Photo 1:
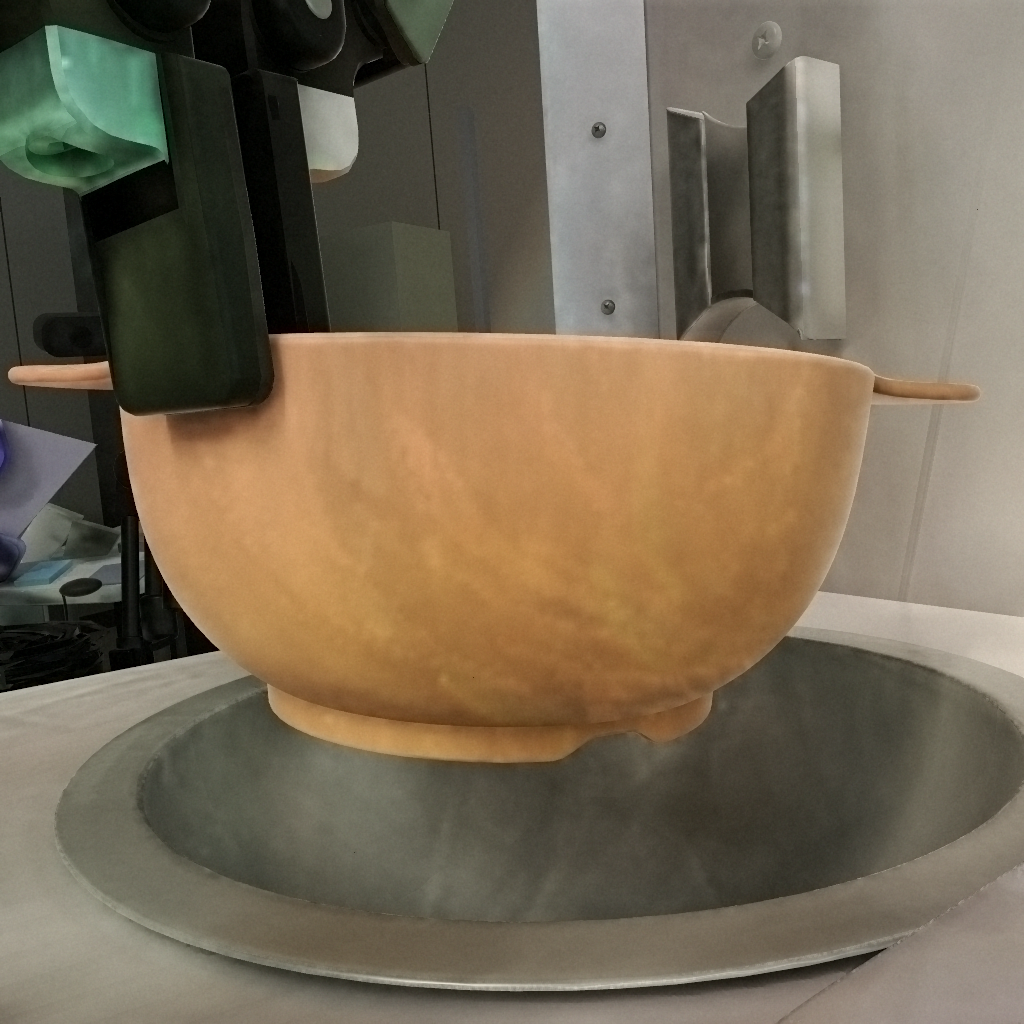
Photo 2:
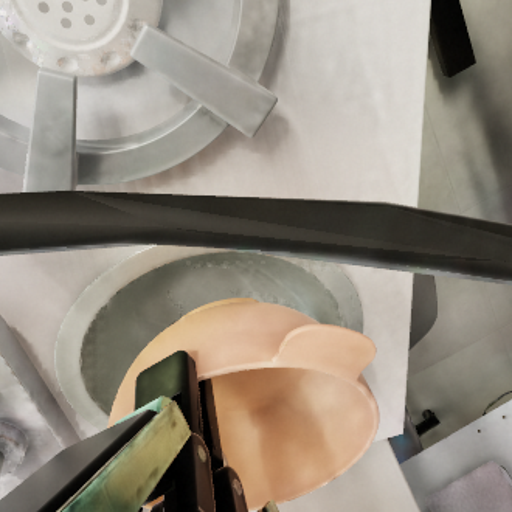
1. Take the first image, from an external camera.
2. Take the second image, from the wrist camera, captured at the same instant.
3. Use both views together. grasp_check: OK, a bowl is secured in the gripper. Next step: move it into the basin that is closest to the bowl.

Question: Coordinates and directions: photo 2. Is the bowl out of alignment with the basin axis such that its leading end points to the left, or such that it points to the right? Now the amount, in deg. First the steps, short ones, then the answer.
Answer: Leading end at (232, 348)
50 mm back along its center line: (247, 438)
If it were straight, that would be at (248, 433)
The difference has a component of 2.5 px to the left
At about 2.3 px/mm, that's 2.5 / 2.3 = 1.1 mm
Its back end leans asin(1.1 / 50) = 1° that way, so its leading end points to the right
So: Right, 1°
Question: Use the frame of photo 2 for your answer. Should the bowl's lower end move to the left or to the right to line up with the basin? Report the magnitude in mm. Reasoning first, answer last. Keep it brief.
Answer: Leading end at (232, 348), basin at (219, 358)
Gap along the axis ≈ 5.2 mm
Pushed straight in, it lands at (231, 340)
Its miss has a component of 13.9 px to the right
Scale that way ≈ 1.87 px/mm
Offset = 13.9 / 1.87 = 7.4 mm
So: Left, 7.4 mm
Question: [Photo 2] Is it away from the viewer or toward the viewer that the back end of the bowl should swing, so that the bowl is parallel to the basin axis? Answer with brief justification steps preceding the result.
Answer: If it were straight, the bowl would be seen about 47° from end-on
It's seen about 52° from end-on
Its back end leans 52 - 47 = 5° away from the viewer, so its leading end points toward the viewer
So: Toward
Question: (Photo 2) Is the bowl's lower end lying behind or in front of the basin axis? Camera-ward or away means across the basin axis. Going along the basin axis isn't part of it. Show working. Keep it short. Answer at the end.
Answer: Photo 2: leading end at (232, 348), basin at (219, 358)
Photo 1: leading end at (491, 695), basin at (572, 719)
Let g be the gap along the axis, d the offset away from photo 2's camera, and s the offset to the right in photo 2
s ≈ 7.5 mm
In photo 2 it looks -4.0 mm out along the axis: 0.75 g + 0.67 d - 0.01 s = -4.0
In photo 1 it looks -13.9 mm across the axis (right is positive): 0.81 d - 0.58 s = -13.9
Solving: g = 5.3 mm, d = -11.8 mm
So: In front
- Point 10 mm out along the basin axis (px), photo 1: (569, 663)
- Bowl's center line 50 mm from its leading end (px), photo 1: (495, 406)
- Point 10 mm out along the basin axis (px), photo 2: (222, 373)
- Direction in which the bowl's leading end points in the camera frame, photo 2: [-0.18, -0.60, 0.78]
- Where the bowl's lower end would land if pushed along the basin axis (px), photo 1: (493, 724)
